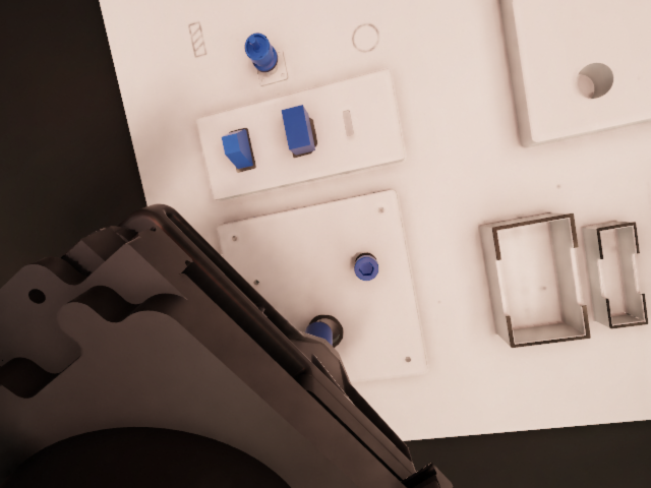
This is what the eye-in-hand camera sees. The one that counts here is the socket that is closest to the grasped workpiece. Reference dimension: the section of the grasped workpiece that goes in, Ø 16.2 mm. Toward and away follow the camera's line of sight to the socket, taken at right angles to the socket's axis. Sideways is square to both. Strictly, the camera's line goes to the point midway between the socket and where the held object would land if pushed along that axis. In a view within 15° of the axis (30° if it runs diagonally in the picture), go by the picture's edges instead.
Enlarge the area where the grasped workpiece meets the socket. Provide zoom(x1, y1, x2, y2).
zoom(260, 280, 370, 390)
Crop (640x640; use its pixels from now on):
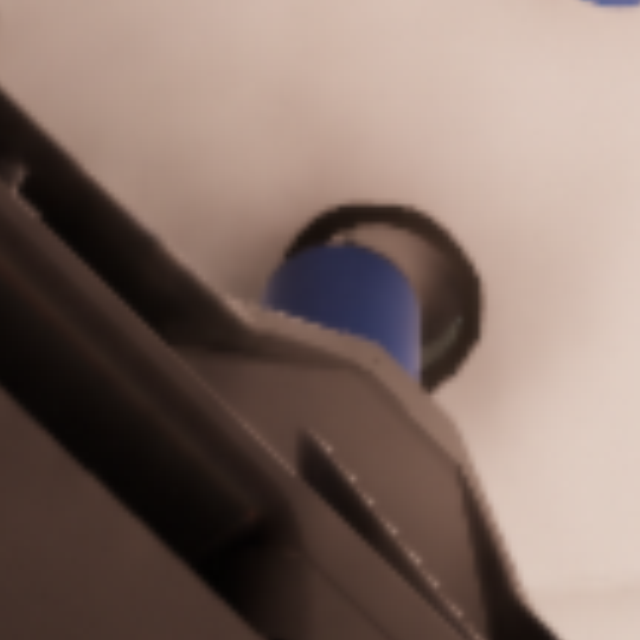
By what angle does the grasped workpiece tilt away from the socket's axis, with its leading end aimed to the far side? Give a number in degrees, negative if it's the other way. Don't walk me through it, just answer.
-4
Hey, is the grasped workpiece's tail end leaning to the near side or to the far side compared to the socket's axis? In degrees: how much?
far side, 4 degrees
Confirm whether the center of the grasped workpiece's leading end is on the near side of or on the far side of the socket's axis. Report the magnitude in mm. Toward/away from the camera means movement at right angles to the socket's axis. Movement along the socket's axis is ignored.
near side, 0.3 mm
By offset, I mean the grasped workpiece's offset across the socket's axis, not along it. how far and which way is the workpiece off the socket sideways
3.5 mm left
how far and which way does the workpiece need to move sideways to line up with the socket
3.5 mm right
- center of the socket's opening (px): (379, 303)
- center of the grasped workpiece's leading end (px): (339, 312)
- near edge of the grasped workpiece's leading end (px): (367, 244)
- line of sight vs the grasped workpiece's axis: 28 degrees
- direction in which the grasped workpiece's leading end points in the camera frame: [0.03, -0.21, 0.98]
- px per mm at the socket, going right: 9.6
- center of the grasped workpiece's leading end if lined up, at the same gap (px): (370, 328)
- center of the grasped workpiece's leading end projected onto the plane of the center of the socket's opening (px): (349, 288)
